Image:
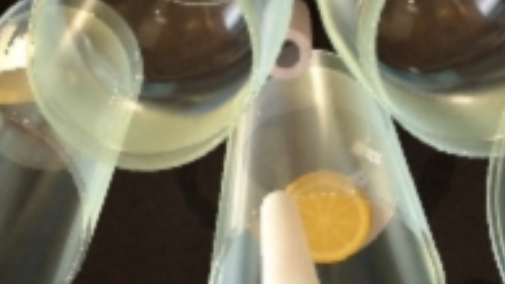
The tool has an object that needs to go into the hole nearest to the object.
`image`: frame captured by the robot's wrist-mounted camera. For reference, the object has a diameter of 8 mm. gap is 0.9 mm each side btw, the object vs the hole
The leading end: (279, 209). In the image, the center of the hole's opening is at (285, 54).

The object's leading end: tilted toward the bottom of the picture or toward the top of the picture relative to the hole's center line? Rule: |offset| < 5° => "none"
down

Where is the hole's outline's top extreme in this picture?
(285, 39)

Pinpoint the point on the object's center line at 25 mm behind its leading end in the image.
(281, 222)

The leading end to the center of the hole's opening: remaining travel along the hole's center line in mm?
Hard to tell when looking along the axis: about 122 to 168 mm. A side view would settle it.

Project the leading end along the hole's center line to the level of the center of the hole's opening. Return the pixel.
(283, 52)

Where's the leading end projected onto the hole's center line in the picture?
(282, 211)

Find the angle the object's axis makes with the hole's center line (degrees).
13°
